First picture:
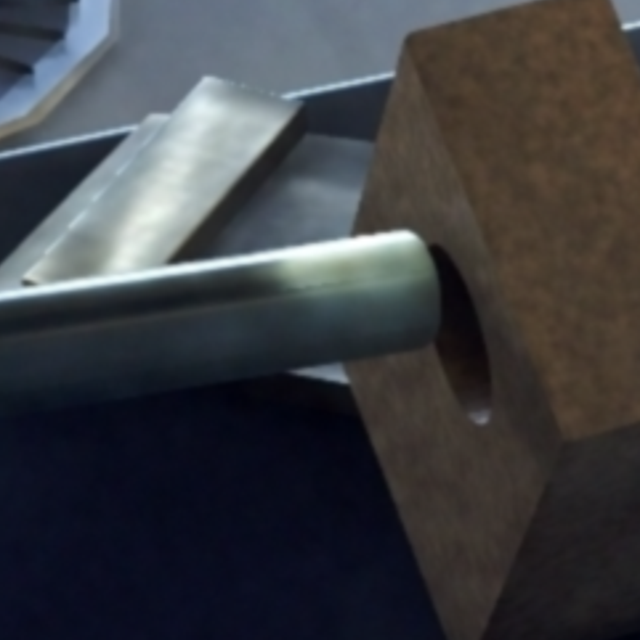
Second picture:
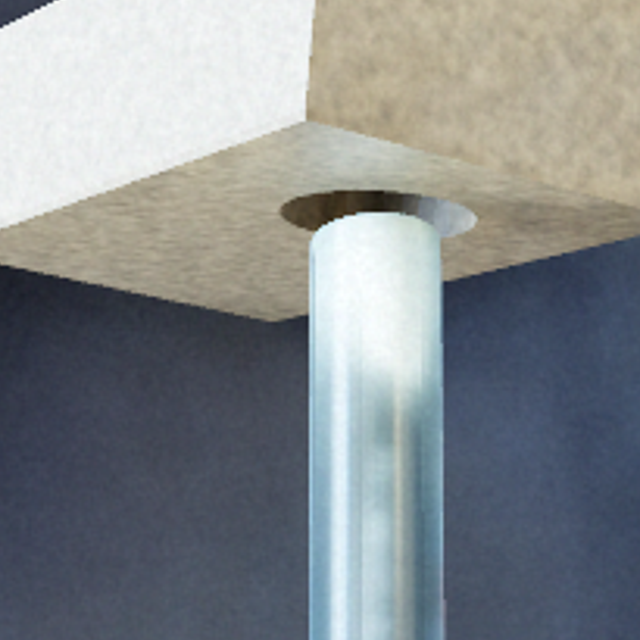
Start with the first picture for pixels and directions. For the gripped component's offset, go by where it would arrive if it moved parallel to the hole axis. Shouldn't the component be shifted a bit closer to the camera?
No
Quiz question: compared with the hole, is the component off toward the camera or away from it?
Toward it
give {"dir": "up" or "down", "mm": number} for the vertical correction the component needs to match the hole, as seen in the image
{"dir": "down", "mm": 4}
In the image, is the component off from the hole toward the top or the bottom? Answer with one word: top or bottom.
top
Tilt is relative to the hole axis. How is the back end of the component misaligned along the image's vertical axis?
Tilted up
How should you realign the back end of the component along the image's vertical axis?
Tilt it down
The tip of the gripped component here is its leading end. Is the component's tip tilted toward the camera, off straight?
No.
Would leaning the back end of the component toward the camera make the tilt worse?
Yes
